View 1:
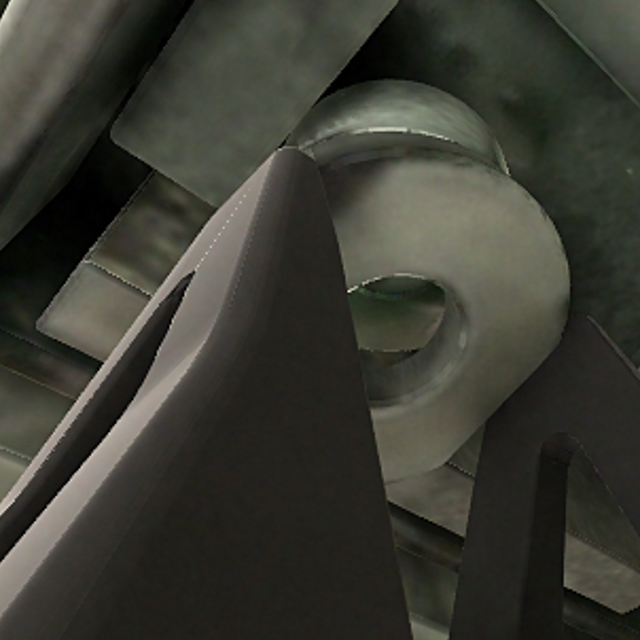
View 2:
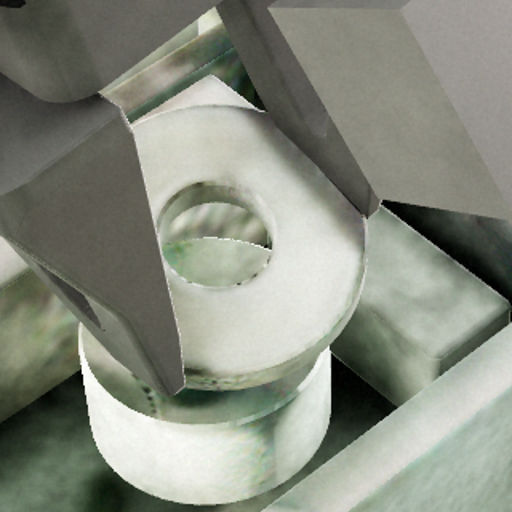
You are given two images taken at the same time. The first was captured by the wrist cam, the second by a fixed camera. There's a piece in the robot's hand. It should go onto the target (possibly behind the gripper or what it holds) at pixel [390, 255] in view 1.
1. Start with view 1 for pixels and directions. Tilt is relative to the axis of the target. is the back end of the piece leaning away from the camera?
no
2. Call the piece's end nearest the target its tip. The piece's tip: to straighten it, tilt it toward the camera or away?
Toward, by 7°.
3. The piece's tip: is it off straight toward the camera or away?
Away, by 7°.
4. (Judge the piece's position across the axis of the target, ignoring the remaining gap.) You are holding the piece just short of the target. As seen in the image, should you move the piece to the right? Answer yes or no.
Yes
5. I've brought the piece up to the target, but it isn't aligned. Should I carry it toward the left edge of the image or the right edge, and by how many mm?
The right edge, 1.4 mm
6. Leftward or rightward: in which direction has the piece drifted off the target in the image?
Leftward
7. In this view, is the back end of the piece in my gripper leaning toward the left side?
No
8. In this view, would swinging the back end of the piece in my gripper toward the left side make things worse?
No
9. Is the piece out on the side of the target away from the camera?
No
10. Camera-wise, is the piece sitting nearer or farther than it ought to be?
nearer
